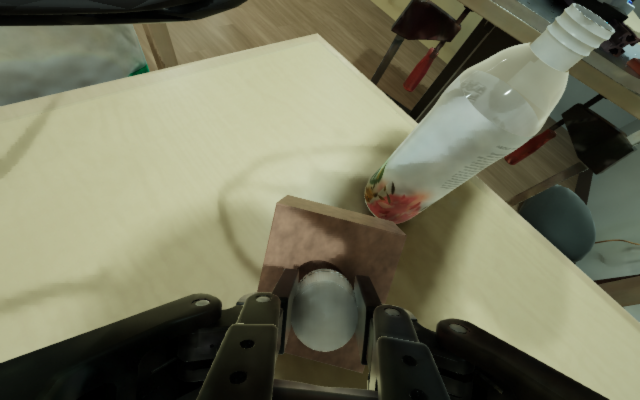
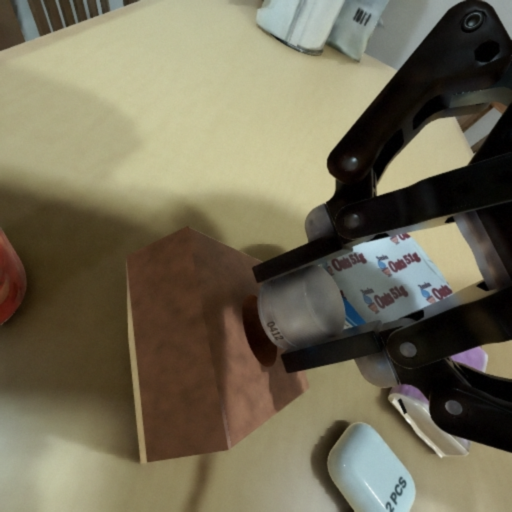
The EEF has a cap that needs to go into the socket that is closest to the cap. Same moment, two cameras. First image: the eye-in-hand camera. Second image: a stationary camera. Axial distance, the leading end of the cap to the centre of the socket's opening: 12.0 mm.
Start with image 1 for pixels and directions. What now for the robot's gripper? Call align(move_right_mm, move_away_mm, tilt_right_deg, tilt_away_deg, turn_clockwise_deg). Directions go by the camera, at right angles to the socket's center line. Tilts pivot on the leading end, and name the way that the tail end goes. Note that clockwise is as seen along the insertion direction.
align(-4.0, -0.1, -1, 17, 0)
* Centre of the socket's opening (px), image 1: [318, 287]
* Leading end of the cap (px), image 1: [324, 300]
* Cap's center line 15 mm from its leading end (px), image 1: [324, 309]
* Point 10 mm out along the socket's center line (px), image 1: [317, 297]
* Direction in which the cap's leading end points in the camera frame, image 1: [0.02, 0.13, 0.99]
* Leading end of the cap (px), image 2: [281, 313]
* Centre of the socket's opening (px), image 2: [260, 329]
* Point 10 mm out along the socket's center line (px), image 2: [280, 323]
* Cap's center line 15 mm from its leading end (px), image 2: [309, 304]
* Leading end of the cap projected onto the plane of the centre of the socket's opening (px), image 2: [258, 320]
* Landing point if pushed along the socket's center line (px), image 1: [325, 288]
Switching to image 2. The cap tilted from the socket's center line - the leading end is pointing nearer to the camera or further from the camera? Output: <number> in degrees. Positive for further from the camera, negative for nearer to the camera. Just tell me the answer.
17
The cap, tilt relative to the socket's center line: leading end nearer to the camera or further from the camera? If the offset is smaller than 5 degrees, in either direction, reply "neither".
Further
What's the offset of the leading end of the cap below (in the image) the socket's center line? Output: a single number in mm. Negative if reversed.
-4.0
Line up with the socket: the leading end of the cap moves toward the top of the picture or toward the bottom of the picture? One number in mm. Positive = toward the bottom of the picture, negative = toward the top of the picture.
4.0
